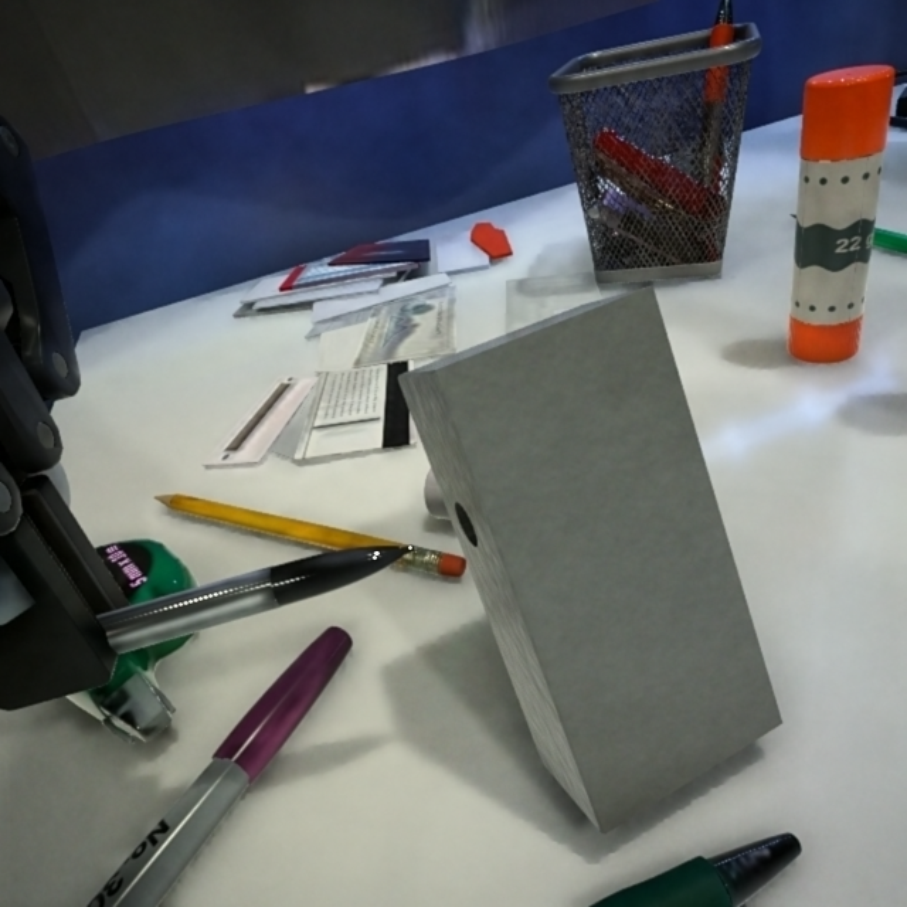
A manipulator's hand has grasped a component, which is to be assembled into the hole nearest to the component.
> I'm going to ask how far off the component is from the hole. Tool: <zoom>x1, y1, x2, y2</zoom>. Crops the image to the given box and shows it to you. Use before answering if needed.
<zoom>220, 380, 510, 670</zoom>
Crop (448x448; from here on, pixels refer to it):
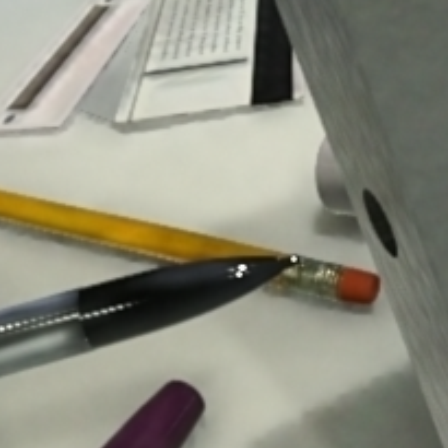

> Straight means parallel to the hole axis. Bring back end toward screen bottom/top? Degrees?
Toward screen bottom, 9°

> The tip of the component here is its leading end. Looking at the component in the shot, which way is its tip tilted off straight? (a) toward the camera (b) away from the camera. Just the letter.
a

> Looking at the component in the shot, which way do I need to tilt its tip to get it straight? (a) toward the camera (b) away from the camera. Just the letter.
b

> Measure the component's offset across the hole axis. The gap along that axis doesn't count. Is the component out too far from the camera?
Yes

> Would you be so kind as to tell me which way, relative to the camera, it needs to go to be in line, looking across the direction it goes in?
Toward the camera

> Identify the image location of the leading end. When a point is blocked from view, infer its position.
(300, 259)

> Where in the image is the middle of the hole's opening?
(380, 223)

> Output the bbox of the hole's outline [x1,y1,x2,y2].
[362, 188, 398, 257]

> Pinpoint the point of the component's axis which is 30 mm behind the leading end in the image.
(77, 321)

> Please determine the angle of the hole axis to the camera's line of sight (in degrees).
77°

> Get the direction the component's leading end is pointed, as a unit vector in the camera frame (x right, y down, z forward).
[0.96, -0.26, 0.04]

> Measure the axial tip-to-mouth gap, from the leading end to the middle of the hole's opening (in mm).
10.5 mm

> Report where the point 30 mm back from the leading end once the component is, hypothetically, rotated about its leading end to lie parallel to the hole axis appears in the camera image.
(82, 359)

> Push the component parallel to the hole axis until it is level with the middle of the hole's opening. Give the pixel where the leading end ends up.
(371, 227)
